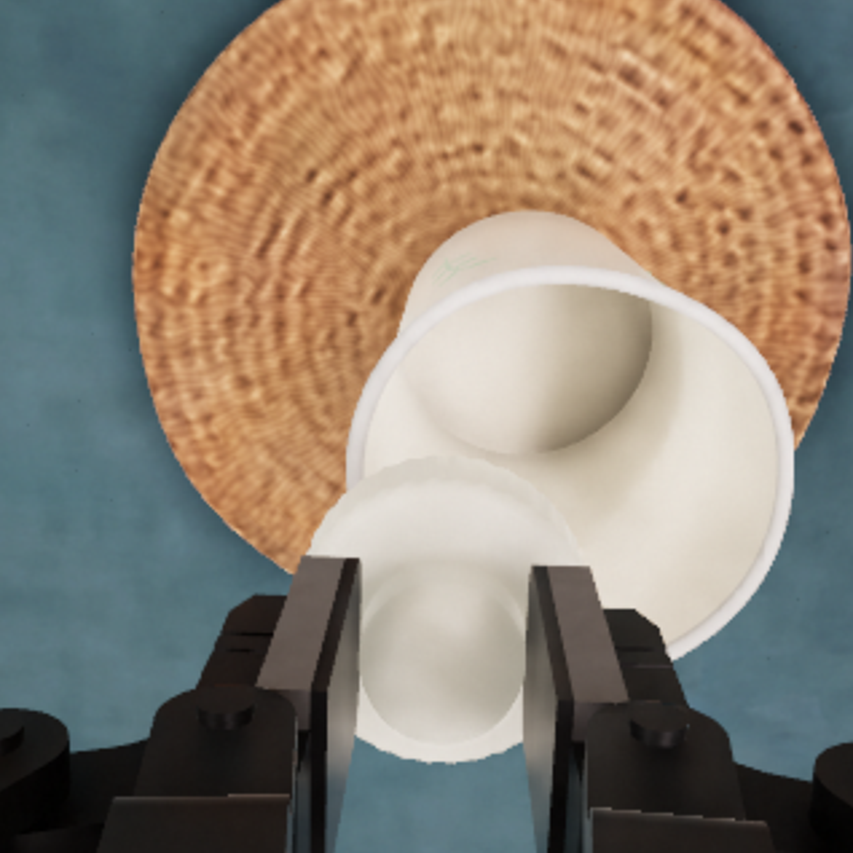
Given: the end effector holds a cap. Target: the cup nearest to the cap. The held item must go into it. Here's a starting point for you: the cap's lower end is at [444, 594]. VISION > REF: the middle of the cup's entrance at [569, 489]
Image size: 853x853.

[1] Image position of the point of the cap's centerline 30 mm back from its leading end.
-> [441, 674]
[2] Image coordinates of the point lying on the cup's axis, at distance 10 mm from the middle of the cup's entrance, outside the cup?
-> [578, 516]
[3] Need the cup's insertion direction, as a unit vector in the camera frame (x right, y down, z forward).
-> [-0.04, -0.37, 0.93]
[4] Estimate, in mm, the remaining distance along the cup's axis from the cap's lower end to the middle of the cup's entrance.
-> 35 mm
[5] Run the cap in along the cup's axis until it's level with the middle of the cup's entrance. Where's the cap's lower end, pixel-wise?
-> [433, 489]
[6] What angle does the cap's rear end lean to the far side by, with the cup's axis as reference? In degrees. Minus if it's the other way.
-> -12
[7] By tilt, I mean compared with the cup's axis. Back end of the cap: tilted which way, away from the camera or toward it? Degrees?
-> Toward the camera, 12°
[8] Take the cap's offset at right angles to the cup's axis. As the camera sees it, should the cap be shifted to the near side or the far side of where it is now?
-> the far side
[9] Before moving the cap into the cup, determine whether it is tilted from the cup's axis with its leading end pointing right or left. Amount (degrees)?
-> right, 1 deg
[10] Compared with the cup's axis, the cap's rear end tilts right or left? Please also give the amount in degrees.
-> left, 1 deg
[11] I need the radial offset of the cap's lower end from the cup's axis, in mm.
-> 22 mm
